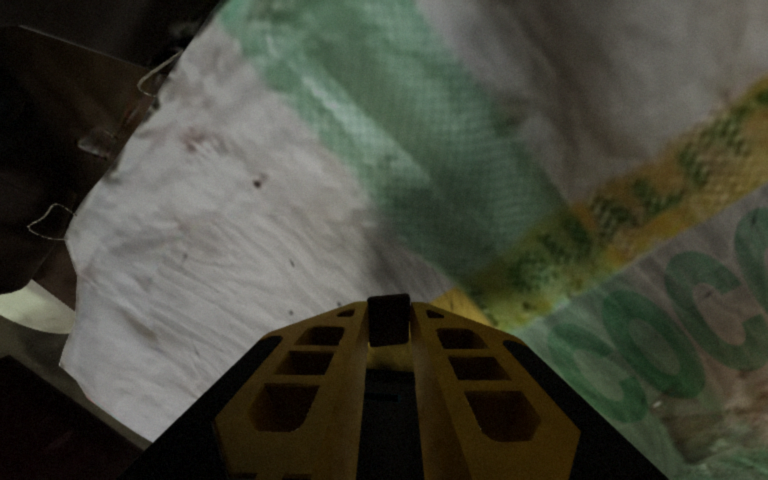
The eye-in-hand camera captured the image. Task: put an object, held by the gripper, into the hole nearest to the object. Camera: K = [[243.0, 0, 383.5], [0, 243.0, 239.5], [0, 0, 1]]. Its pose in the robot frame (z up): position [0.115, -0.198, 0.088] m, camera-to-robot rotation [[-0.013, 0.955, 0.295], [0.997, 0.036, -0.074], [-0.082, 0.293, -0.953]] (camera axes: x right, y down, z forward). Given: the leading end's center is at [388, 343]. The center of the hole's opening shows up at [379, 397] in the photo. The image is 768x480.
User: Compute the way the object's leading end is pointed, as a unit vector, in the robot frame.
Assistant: [0.99, 0.01, -0.14]
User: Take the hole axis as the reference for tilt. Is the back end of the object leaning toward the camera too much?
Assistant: No
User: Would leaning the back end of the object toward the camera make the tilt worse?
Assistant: No
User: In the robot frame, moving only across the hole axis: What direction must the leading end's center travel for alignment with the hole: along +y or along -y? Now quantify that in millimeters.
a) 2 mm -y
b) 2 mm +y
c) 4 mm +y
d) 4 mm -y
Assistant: d
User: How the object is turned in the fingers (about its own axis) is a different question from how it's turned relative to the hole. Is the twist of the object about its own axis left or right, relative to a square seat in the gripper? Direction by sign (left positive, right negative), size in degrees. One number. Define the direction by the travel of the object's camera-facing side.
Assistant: -9
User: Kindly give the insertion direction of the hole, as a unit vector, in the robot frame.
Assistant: [0.97, 0.00, -0.23]
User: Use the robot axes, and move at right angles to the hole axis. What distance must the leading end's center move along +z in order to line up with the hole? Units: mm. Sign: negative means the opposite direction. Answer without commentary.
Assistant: 5
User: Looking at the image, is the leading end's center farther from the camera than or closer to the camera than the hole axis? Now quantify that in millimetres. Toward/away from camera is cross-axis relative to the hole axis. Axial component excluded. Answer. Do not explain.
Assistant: Farther, 4 mm
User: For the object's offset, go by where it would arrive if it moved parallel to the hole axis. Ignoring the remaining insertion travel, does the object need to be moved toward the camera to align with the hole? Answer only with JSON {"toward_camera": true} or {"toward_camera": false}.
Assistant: {"toward_camera": true}
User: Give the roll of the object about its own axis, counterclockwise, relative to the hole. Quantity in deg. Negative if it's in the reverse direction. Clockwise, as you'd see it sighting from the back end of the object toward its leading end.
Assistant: 12
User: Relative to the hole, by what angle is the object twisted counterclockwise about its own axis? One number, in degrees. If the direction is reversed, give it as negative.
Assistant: 12
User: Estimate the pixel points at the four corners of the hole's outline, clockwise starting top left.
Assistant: [361, 392], [397, 395], [397, 402], [360, 399]
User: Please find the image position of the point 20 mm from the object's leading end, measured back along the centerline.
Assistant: [388, 305]
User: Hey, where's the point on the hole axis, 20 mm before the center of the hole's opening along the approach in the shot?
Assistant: [378, 371]
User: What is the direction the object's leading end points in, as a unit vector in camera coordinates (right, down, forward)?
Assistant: [0.01, 0.91, 0.42]
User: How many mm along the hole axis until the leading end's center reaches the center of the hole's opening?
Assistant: 32 mm
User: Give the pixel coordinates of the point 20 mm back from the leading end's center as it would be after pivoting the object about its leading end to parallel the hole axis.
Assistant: [389, 308]
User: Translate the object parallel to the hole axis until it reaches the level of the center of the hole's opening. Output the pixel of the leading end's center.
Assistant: [388, 387]
